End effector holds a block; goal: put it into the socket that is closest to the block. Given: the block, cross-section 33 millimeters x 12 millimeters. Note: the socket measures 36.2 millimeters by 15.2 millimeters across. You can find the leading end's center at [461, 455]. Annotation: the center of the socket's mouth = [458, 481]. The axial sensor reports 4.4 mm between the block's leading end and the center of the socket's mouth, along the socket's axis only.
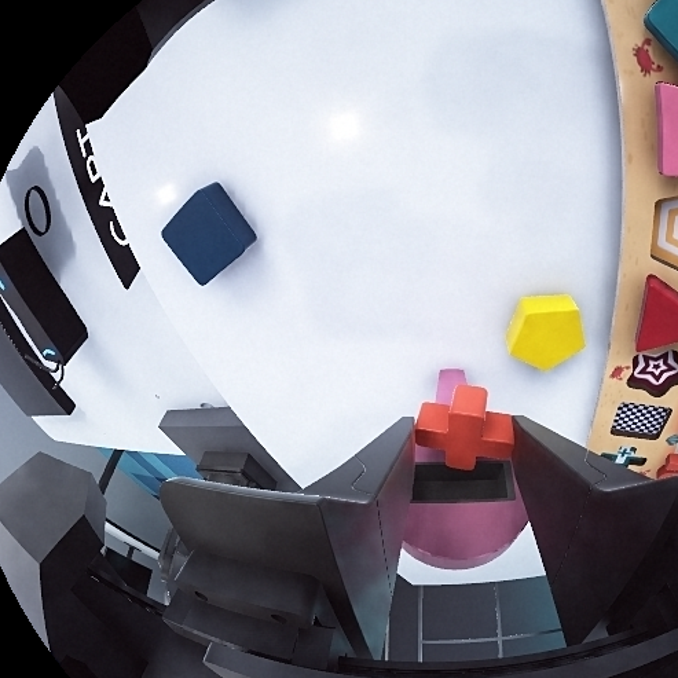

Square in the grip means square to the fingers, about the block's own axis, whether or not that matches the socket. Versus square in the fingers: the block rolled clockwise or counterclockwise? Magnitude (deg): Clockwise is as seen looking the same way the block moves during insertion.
12 degrees clockwise
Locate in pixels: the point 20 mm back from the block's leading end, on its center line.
[466, 424]
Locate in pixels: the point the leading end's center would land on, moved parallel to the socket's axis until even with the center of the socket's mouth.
[460, 461]
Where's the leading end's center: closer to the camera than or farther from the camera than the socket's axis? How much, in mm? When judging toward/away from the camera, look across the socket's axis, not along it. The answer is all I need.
9 mm farther
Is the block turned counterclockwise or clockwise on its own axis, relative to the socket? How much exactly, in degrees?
12 degrees clockwise
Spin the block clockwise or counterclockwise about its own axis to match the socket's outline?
counterclockwise
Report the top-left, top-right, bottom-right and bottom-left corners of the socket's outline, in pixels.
[410, 464], [503, 463], [508, 497], [409, 500]
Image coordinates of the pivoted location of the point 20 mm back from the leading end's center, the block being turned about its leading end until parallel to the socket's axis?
[465, 424]
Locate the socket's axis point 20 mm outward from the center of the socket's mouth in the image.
[462, 454]
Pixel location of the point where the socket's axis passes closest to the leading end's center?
[459, 476]
